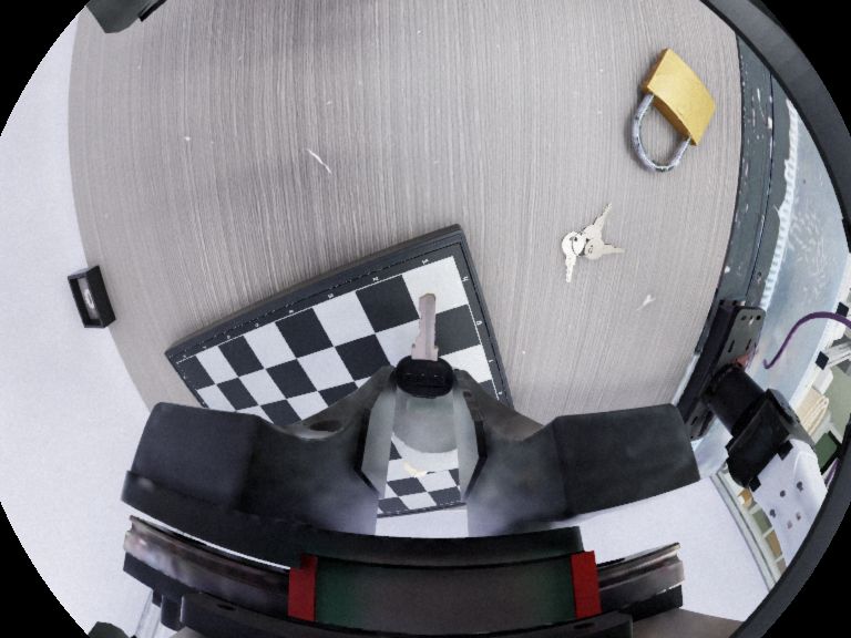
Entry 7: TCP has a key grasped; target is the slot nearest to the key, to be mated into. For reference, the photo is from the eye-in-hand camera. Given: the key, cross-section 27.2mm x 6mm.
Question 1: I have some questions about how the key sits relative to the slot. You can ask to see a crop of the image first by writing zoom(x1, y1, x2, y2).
zoom(350, 260, 510, 420)
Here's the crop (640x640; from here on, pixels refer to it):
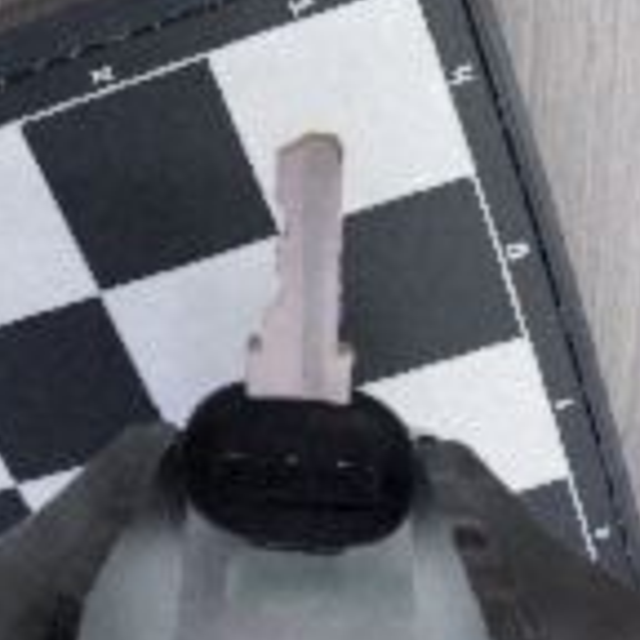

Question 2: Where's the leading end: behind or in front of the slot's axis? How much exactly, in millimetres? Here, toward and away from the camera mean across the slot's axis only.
0.2 mm behind

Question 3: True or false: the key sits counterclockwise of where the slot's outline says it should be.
False.

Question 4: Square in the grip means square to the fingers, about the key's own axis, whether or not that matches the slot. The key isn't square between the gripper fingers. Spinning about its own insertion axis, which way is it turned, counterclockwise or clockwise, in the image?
clockwise

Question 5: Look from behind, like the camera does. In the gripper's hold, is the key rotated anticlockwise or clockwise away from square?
It's rotated clockwise by 5 degrees.

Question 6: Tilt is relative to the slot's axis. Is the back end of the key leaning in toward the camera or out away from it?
away

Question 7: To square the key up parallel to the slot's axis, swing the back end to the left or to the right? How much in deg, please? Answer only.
0°

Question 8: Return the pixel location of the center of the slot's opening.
[341, 583]

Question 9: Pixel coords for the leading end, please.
[297, 535]

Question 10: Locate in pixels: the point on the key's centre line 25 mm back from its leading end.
[298, 413]

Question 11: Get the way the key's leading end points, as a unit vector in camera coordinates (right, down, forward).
[-0.01, 0.71, 0.70]

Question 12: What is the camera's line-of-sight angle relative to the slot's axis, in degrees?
23

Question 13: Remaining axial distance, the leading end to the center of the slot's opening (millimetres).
14.4 mm

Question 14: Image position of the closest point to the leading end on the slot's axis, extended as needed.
[344, 538]

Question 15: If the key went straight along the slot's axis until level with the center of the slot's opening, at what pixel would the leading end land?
[297, 580]
